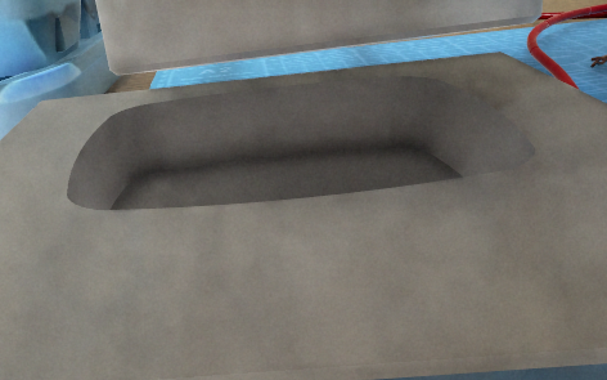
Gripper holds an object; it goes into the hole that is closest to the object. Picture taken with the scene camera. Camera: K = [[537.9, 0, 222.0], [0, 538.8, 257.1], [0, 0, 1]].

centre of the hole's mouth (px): (282, 129)
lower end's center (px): (305, 52)
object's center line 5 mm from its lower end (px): (304, 26)
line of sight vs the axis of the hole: 71°
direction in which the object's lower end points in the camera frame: [0.12, 0.94, 0.33]
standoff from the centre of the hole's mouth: 11.0 mm
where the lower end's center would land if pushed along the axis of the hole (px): (306, 104)
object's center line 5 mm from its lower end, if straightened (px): (305, 26)
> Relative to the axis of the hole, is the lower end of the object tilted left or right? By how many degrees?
2° right
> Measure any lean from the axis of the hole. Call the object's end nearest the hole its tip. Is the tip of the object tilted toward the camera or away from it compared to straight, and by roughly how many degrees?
Toward the camera, 12°
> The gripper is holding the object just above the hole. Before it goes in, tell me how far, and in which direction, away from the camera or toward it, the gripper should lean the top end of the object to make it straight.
12 degrees, toward the camera
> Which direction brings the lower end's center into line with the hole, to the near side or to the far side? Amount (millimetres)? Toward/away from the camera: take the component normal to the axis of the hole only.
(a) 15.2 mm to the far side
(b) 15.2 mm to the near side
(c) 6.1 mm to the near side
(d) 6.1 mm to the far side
b
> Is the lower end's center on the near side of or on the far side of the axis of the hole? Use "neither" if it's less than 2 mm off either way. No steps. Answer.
far side
